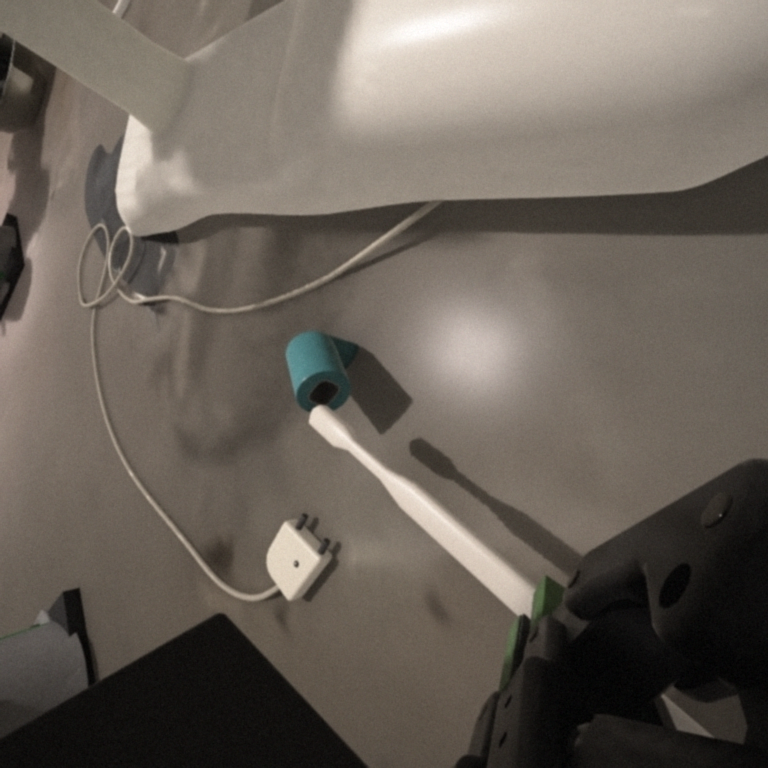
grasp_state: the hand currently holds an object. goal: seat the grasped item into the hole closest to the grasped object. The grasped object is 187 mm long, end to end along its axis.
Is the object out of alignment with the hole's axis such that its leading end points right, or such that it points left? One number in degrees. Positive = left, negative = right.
24
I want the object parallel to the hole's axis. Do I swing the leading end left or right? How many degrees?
Right, 24 degrees
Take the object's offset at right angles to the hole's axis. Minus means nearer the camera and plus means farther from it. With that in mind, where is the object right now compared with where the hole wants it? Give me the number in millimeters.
-3 mm
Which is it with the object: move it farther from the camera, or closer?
Move it farther from the camera, 3 mm.
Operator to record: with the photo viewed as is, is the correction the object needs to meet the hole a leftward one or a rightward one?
Rightward
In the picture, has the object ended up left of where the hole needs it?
Yes
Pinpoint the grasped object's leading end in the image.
(314, 411)
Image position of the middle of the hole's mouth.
(324, 393)
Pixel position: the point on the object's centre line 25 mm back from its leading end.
(343, 437)
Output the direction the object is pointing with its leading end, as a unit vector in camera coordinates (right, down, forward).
[-0.66, -0.46, 0.59]
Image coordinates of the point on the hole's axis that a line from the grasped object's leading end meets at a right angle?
(329, 411)
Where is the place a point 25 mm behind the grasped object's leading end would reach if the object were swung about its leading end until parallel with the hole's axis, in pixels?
(324, 446)
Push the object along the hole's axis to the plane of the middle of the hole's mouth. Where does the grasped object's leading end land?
(309, 392)
